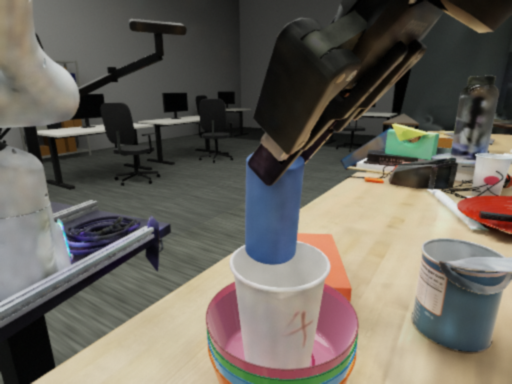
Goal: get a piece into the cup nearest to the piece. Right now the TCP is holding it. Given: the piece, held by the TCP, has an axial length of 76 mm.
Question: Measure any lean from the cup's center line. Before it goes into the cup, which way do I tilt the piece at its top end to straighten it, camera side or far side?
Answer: Far side
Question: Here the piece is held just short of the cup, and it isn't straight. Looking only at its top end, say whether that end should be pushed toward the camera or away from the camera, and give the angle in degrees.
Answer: Away from the camera, 11°
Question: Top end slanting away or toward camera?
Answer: toward
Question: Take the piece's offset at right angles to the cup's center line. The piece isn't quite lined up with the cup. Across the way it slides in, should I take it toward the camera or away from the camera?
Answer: toward
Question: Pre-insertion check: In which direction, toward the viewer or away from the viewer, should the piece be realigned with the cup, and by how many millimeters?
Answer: Toward the viewer, 5.6 mm
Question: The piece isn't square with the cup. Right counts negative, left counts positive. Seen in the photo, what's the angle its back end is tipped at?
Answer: -3°
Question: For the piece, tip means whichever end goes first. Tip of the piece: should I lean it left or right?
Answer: Right.
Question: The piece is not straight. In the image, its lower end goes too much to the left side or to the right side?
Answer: left
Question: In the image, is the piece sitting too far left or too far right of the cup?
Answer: Left
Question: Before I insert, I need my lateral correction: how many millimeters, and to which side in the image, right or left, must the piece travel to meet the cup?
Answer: 7.0 mm, right
